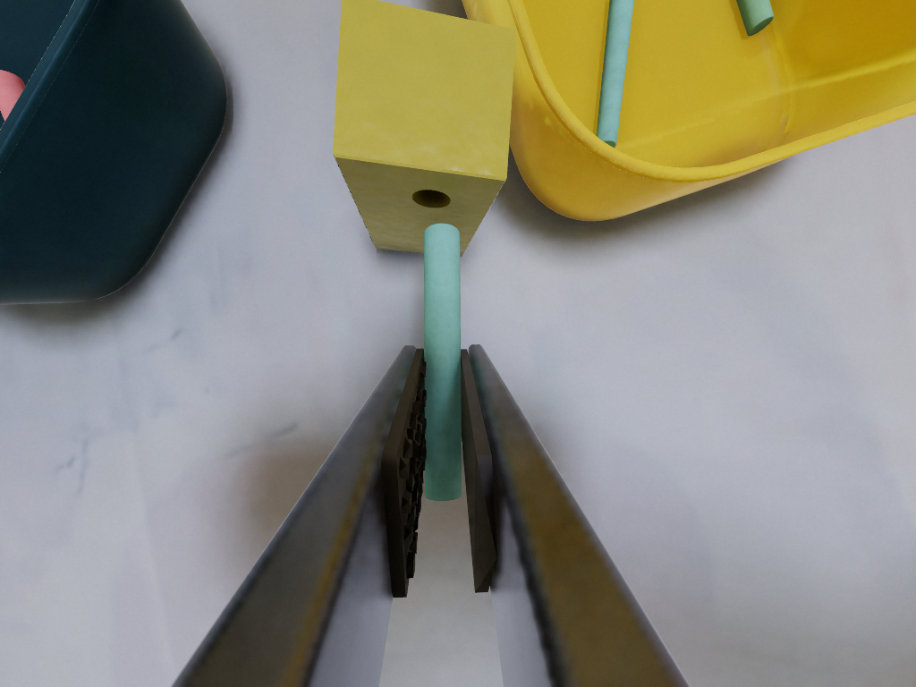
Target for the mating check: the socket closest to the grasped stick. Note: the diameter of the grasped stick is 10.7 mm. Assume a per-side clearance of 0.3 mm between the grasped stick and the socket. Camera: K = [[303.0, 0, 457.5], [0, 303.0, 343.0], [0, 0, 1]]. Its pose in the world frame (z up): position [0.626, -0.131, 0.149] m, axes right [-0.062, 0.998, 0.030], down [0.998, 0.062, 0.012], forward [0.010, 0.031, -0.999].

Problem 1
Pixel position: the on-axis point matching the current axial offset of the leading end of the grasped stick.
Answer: (429, 230)
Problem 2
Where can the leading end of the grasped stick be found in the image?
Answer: (441, 233)
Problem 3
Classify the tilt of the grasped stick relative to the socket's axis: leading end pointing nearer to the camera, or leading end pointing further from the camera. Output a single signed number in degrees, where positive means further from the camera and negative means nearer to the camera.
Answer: 13.3
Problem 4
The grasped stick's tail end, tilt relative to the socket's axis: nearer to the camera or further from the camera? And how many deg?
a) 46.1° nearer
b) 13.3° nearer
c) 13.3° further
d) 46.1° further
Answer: b
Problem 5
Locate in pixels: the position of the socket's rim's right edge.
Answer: (450, 201)
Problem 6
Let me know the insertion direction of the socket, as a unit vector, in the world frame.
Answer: [-1.00, 0.00, 0.00]
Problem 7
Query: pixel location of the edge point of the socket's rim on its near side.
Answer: (431, 189)
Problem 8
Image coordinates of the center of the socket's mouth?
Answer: (431, 199)
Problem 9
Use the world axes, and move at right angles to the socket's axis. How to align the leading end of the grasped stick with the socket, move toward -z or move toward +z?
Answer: +z
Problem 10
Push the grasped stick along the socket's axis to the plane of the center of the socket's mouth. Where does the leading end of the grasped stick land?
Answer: (443, 203)
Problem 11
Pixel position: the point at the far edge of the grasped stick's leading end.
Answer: (441, 242)
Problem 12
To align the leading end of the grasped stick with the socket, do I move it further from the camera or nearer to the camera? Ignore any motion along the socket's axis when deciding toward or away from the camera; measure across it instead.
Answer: nearer
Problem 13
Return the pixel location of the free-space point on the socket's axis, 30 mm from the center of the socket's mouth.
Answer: (425, 301)
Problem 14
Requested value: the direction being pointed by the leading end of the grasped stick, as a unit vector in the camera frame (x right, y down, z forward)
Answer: [-0.02, -0.98, 0.21]
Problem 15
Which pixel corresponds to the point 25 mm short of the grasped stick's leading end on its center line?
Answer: (442, 312)
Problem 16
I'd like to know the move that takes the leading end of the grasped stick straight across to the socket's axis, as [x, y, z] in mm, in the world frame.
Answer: [0.0, -3.6, 1.8]
